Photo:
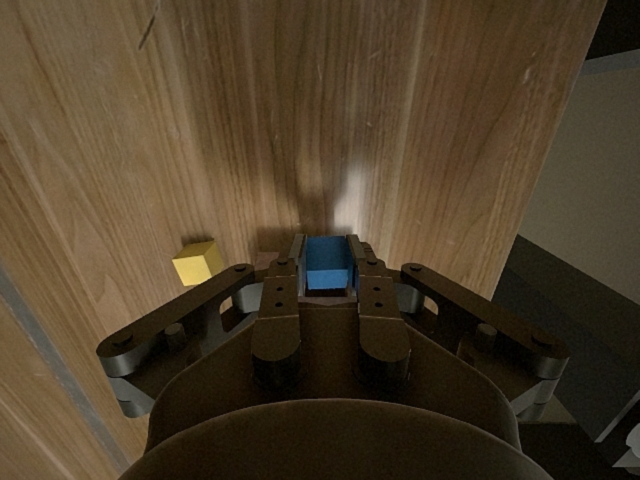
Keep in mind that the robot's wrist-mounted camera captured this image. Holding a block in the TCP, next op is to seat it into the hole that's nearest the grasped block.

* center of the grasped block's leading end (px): [326, 271]
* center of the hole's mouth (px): [325, 278]
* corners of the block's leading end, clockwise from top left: [307, 257], [342, 255], [346, 287], [308, 289]
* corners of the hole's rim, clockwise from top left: [305, 260], [344, 260], [347, 297], [303, 297]
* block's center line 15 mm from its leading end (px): [326, 260]
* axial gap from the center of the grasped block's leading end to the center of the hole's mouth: 3 mm
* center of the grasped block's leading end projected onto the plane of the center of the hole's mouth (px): [326, 274]
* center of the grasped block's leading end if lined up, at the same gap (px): [325, 275]
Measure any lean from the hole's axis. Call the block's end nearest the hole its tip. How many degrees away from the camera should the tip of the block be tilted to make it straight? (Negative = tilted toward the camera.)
-5°
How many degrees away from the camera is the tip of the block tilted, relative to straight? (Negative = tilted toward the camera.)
5°
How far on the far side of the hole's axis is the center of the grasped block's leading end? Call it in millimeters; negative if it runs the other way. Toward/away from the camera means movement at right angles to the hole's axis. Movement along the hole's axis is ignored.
3
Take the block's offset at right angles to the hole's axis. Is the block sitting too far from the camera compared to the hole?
Yes
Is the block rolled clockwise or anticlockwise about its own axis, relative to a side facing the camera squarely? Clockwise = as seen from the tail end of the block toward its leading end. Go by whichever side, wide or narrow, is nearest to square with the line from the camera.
anticlockwise
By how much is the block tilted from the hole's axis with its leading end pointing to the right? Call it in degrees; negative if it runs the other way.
0
